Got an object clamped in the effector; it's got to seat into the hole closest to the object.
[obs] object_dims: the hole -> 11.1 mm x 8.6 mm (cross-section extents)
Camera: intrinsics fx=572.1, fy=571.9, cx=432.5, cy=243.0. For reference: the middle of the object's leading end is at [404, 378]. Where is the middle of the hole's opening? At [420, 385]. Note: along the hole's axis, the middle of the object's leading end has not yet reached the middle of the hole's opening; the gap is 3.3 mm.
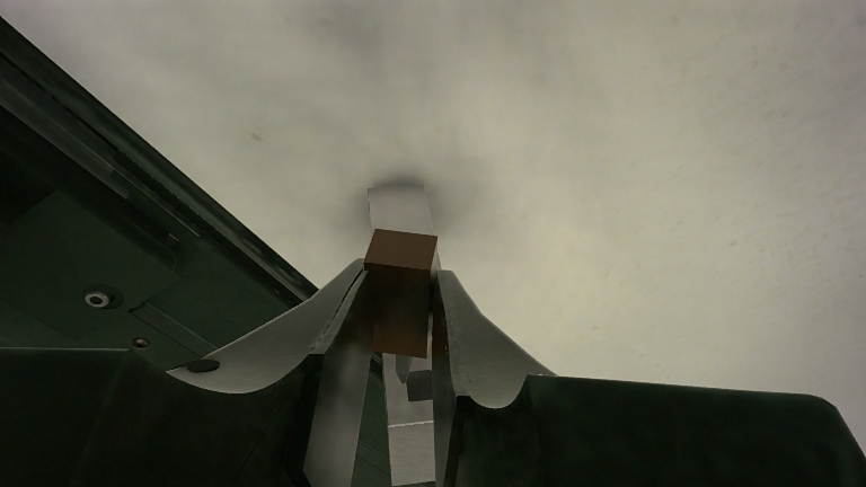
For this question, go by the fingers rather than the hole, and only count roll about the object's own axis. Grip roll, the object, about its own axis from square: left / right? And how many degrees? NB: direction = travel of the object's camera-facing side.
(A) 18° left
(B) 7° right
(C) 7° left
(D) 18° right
C

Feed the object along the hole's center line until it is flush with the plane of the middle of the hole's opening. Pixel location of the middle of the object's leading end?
[404, 385]

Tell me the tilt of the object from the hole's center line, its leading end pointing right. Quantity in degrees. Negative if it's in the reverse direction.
-1

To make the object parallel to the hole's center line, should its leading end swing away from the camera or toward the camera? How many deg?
0°

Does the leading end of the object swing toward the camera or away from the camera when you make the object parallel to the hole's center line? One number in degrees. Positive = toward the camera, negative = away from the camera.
0

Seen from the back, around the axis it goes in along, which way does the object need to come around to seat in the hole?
Counterclockwise

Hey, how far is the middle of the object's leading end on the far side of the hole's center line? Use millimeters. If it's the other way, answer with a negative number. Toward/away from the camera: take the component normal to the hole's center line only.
0.2

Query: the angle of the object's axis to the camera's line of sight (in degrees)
35°
